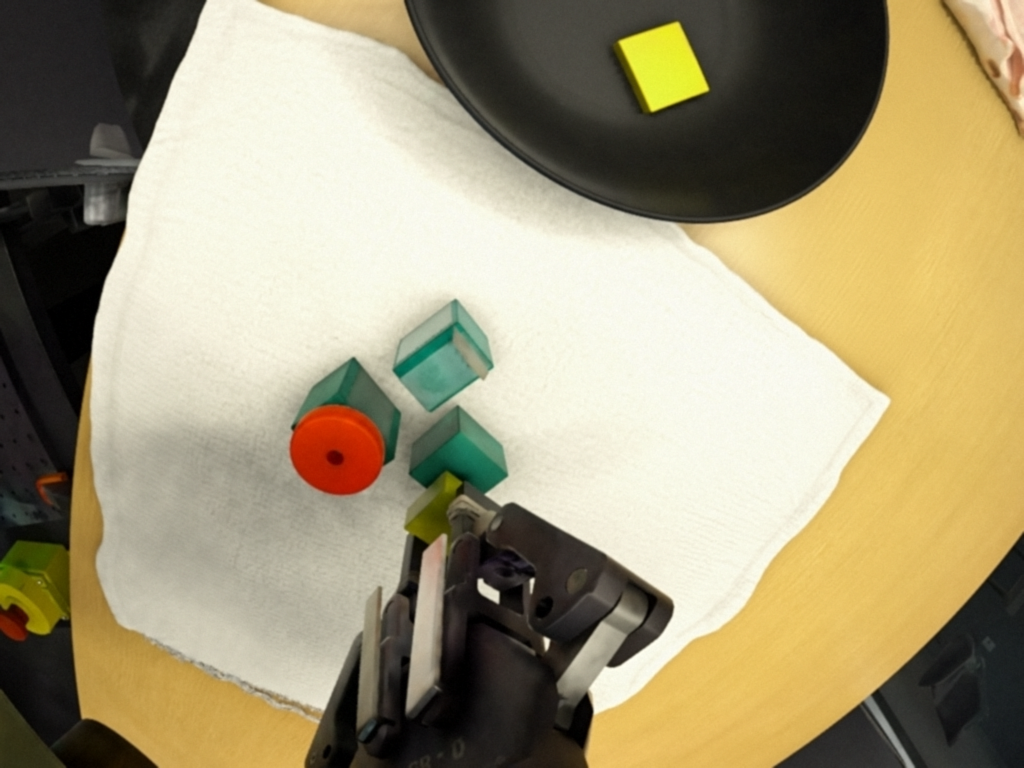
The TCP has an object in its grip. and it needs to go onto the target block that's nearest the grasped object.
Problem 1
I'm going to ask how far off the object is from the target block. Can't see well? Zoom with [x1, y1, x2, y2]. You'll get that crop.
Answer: [340, 400, 530, 590]
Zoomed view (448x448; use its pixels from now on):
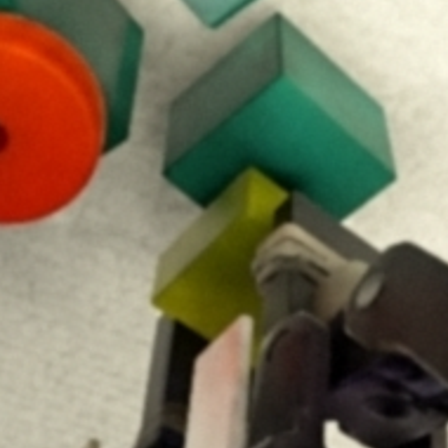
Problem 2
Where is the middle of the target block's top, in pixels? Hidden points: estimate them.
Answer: (280, 179)
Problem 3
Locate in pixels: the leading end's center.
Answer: (265, 257)
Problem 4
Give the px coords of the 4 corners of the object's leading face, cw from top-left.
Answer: (156, 255), (250, 163), (375, 257), (279, 342)
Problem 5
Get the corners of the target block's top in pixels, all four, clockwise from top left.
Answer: (158, 176), (281, 73), (401, 180), (279, 273)
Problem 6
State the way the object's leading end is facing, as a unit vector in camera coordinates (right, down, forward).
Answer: [-0.08, -0.35, 0.93]
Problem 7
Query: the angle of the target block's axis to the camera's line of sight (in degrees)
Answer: 35
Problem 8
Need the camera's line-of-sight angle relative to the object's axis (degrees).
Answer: 35
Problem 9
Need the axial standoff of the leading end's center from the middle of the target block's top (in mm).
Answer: 8.7
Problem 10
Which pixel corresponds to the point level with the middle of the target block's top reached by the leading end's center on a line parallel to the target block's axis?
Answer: (264, 228)
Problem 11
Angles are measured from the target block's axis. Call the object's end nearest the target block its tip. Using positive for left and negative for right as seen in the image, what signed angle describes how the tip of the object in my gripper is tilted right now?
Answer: -3°
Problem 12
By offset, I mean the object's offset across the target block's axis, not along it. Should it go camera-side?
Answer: Yes.
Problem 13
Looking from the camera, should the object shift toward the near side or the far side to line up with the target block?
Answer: Near side
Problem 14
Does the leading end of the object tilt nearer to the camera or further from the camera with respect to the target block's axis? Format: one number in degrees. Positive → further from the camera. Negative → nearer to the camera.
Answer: 4
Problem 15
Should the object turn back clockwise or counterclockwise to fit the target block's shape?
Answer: clockwise
